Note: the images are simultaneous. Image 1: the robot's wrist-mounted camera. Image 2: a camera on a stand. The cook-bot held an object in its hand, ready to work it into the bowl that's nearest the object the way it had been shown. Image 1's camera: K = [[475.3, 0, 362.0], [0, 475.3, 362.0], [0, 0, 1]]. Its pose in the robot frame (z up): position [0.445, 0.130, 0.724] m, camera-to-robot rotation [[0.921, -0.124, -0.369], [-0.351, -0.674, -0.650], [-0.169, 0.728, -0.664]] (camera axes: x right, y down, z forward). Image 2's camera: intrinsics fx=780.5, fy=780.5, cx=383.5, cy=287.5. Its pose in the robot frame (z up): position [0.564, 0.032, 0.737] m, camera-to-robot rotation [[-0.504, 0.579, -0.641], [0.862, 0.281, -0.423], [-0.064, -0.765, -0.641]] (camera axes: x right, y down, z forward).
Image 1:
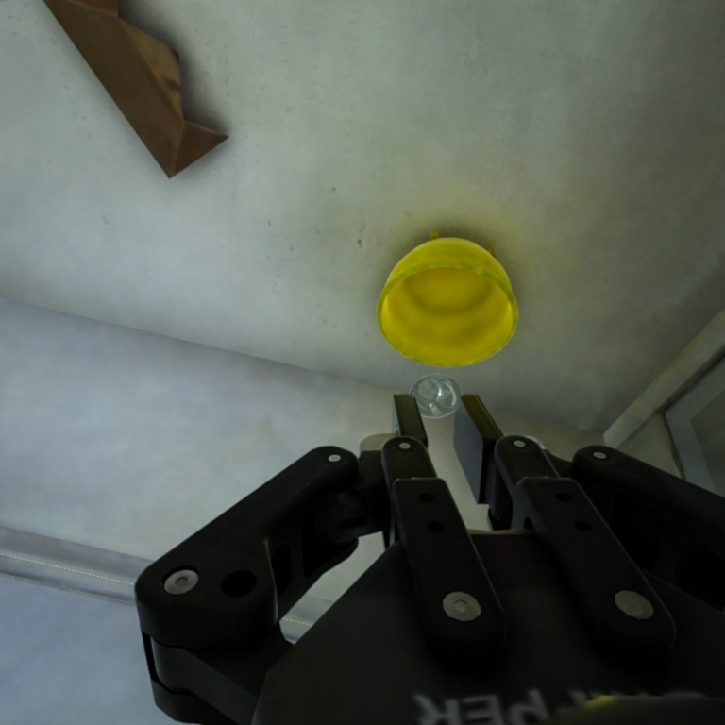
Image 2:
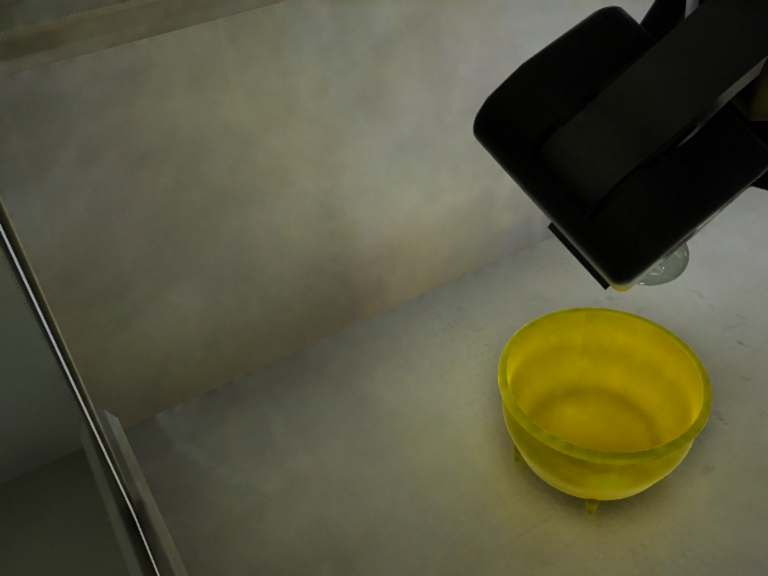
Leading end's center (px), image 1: [434, 388]
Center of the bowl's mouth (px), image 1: [445, 320]
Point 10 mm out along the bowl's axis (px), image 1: [443, 337]
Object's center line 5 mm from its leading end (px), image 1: [436, 399]
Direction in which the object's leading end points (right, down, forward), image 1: [-0.01, -0.71, 0.71]
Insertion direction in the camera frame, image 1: [0.17, -0.73, 0.66]
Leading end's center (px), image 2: [645, 262]
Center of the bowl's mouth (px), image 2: [602, 374]
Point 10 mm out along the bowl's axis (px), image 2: [606, 349]
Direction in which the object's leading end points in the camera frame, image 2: [0.17, 0.65, 0.74]
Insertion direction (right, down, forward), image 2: [0.06, 0.77, 0.64]
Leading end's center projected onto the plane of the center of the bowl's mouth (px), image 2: [622, 381]
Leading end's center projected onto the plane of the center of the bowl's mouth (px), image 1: [441, 310]
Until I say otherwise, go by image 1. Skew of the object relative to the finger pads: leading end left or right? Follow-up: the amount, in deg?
0°
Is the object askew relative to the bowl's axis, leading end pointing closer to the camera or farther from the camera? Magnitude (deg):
2° farther
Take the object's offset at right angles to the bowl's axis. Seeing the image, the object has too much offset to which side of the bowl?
The left
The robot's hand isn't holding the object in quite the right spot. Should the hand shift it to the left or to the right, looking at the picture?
It should shift it to the right.
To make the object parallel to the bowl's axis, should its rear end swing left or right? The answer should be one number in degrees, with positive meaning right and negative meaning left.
-10
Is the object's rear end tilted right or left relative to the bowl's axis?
Right
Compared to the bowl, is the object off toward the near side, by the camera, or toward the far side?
Toward the near side, 5.5 mm.
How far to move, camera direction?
5.5 mm away from the camera.
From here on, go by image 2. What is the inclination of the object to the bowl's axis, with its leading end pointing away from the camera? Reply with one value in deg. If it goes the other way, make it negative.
10
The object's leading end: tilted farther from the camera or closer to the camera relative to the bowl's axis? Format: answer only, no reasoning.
Farther
